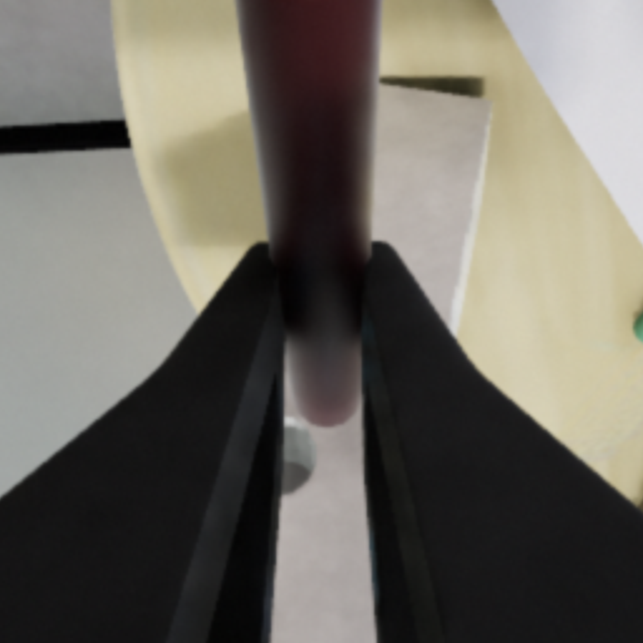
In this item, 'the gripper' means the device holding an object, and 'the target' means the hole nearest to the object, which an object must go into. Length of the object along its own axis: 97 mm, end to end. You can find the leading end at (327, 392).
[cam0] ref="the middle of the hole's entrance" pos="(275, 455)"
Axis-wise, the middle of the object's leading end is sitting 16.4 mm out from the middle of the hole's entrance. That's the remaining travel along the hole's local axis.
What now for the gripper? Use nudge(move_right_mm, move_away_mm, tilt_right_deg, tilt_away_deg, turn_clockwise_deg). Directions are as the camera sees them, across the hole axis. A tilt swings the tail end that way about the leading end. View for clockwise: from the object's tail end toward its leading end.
nudge(-9.2, -1.5, 0, 9, 0)
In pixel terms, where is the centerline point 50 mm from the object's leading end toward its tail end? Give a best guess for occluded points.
(320, 242)
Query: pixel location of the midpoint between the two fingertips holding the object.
(322, 283)
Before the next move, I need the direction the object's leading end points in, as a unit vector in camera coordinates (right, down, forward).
[0.01, 0.57, 0.82]
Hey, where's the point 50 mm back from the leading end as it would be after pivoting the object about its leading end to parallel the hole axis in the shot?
(308, 178)
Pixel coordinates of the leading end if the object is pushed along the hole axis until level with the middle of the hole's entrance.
(331, 438)
